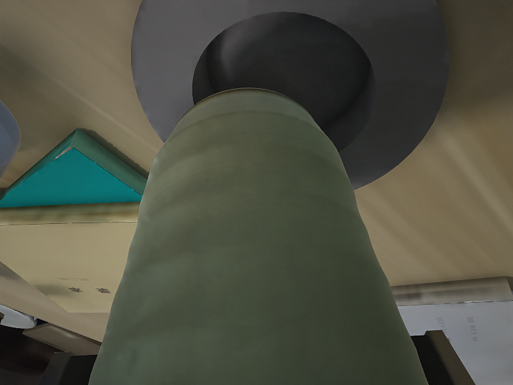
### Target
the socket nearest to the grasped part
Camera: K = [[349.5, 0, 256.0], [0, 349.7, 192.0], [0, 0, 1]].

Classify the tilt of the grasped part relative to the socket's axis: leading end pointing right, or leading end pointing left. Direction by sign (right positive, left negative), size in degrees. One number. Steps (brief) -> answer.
Leading end at (244, 147)
50 mm back along its center line: (249, 245)
If it were straight, that would be at (221, 245)
The difference has a component of 28.0 px right
At about 2.96 px/mm, that's 28.0 / 2.96 = 9.5 mm
Its rear end leans asin(9.5 / 50) = 11° that way, so its leading end points left
So: -11

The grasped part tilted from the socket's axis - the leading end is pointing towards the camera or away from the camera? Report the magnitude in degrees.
2° away

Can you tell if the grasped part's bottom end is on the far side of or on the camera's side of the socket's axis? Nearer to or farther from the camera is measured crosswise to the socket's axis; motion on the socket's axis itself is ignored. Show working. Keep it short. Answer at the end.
Leading end at (244, 147), socket at (280, 103)
Gap along the axis ≈ 10.5 mm
Pushed straight in, it lands at (248, 132)
Its miss has a component of 34.9 px away from the camera
Scale that way ≈ 1.88 px/mm
Offset = 34.9 / 1.88 = 18.6 mm
So: far side
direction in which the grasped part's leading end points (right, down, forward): [-0.06, -0.74, 0.67]
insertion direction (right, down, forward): [0.14, -0.74, 0.66]
